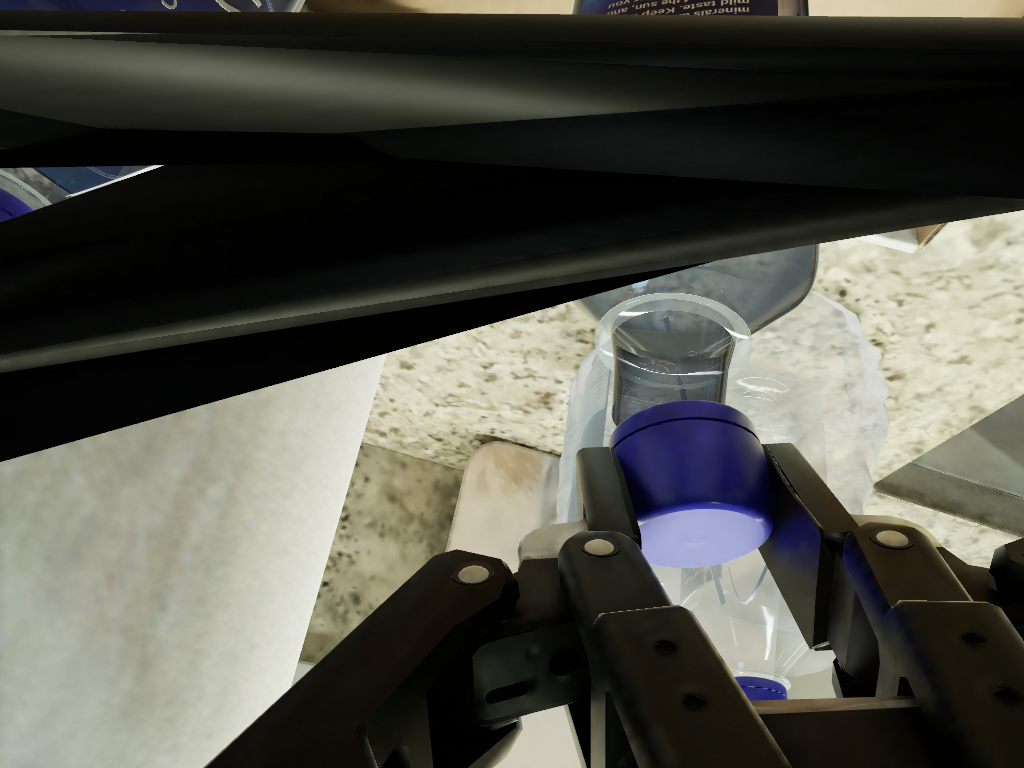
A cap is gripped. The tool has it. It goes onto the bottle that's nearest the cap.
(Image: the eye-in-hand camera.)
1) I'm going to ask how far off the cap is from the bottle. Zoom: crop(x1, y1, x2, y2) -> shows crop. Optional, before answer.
crop(580, 310, 850, 580)
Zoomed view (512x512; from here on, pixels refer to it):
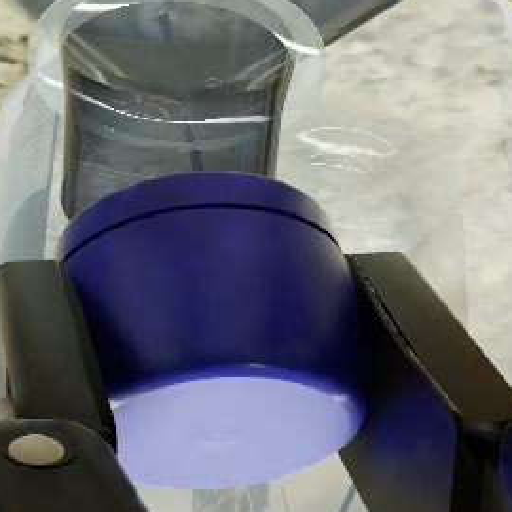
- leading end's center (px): [191, 245]
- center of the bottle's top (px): [165, 205]
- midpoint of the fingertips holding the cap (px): [193, 340]
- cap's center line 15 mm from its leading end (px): [208, 373]
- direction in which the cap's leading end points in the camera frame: [0.00, -0.81, 0.58]
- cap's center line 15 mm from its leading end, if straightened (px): [183, 375]
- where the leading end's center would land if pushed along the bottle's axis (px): [193, 205]
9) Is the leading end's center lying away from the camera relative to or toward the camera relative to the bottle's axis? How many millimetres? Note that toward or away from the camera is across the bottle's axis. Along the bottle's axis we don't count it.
0.4 mm toward
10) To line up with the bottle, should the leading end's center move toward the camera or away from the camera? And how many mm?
0.4 mm away
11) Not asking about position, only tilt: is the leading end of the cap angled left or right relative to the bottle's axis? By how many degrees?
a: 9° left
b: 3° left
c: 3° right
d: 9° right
a
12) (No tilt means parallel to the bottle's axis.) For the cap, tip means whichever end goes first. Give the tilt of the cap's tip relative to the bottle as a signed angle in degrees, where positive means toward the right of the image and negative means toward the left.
-9°
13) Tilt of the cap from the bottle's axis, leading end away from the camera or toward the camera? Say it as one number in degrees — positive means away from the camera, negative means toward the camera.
1
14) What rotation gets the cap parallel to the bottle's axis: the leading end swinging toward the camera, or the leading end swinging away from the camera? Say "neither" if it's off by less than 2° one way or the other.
neither
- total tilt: 9°
